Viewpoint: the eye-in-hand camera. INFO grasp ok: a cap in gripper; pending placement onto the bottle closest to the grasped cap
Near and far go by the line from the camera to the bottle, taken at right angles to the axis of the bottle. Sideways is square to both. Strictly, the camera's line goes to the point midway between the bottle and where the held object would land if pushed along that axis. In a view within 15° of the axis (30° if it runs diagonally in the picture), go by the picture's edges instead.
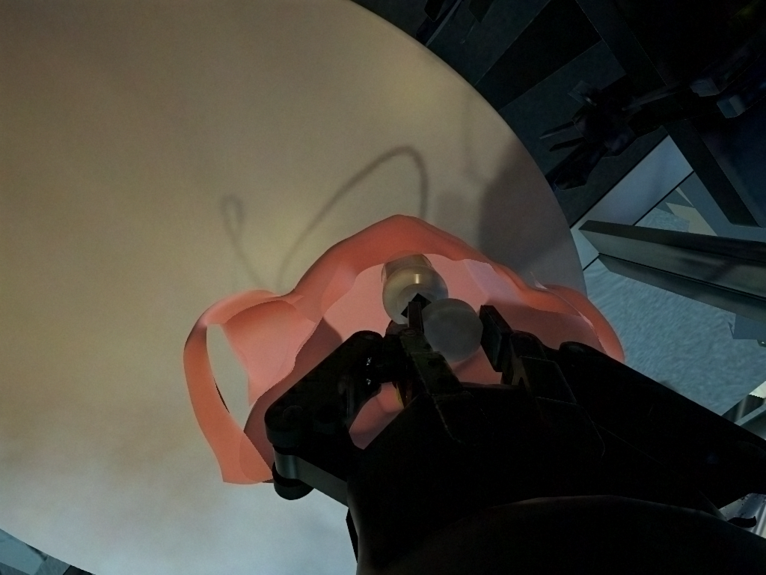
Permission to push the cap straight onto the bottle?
No. Swing the cap's back end 3 degrees to the right and 5 degrees nearer to the camera, pivoting on its leading end. Shift the cap 12 mm to the left. Then slide it straight on.
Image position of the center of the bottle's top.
(420, 311)
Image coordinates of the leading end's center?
(446, 325)
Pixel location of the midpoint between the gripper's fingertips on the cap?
(448, 318)
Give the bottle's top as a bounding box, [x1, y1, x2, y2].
[399, 292, 440, 328]
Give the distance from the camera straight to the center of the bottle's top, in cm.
20.5 cm
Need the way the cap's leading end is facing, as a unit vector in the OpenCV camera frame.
[0.00, -0.43, 0.90]
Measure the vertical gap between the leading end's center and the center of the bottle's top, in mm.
34 mm
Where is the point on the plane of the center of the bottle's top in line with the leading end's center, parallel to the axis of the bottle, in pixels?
(435, 303)
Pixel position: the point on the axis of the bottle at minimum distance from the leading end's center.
(428, 334)
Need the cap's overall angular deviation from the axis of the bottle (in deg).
6 degrees
